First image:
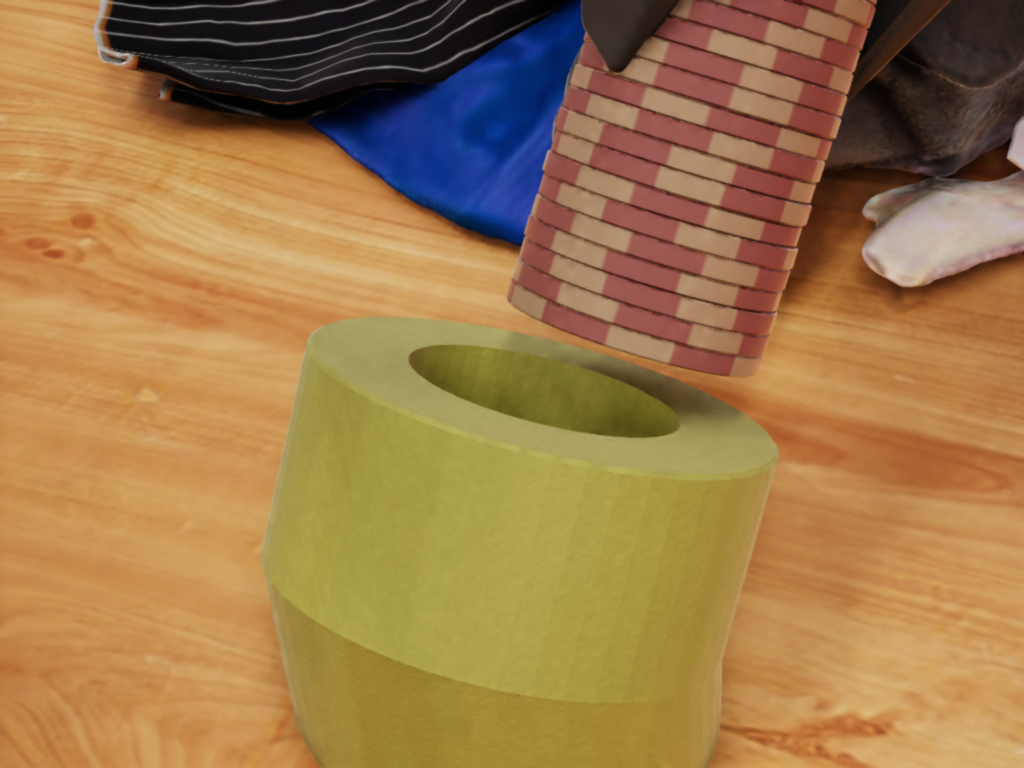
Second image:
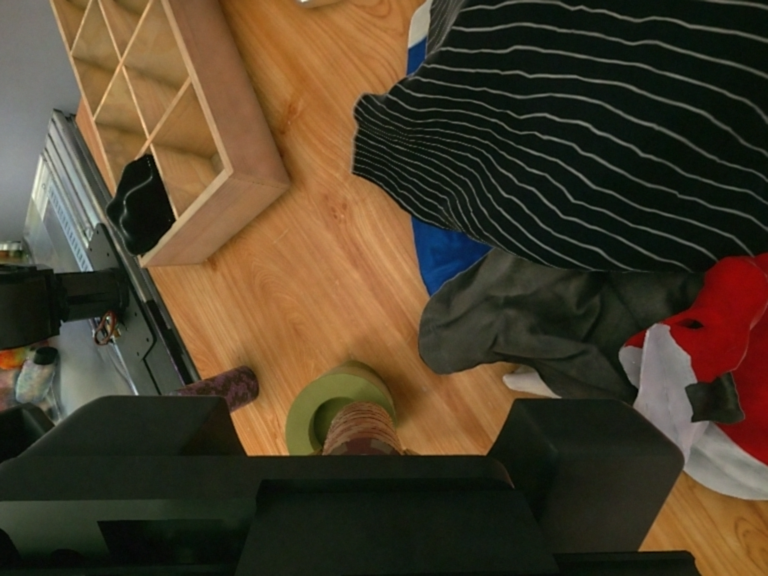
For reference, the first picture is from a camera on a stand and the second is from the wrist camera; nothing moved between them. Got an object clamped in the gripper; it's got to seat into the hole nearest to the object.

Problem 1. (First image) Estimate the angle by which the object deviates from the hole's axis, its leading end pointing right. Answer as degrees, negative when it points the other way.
-3

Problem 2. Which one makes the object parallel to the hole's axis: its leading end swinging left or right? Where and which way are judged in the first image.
Right

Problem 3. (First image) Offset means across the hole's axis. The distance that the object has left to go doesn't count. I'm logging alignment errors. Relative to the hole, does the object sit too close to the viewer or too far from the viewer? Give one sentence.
It sits too far from the viewer.

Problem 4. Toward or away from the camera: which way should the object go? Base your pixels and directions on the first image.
Toward the camera

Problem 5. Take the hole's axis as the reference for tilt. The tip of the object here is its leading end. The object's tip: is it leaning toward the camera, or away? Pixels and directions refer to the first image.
toward

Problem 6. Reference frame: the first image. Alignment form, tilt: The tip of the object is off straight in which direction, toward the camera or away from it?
The tip is off straight by 4° toward the camera.

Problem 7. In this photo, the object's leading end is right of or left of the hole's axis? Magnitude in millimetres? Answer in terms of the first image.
Right, 10.5 mm

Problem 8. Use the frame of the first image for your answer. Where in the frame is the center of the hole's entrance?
(544, 389)

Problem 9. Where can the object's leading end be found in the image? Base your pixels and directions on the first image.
(631, 335)

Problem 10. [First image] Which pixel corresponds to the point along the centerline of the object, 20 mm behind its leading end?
(670, 207)

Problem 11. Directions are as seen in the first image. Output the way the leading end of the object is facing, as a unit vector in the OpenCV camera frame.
[-0.28, 0.94, 0.17]

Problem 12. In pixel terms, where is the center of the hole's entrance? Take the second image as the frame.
(340, 430)

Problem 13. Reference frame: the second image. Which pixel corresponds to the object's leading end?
(362, 434)

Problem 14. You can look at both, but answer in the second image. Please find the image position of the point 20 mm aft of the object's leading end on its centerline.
(362, 447)

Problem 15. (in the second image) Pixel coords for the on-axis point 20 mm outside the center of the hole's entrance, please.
(335, 442)

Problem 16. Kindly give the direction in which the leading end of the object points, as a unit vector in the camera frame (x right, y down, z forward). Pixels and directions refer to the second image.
[-0.08, 0.15, 0.99]

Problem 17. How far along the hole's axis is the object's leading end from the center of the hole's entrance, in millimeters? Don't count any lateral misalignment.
9.0 mm

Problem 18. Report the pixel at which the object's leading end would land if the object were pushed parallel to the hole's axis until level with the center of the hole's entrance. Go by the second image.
(363, 429)

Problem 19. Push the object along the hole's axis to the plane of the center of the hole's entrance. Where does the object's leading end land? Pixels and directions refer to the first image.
(616, 392)
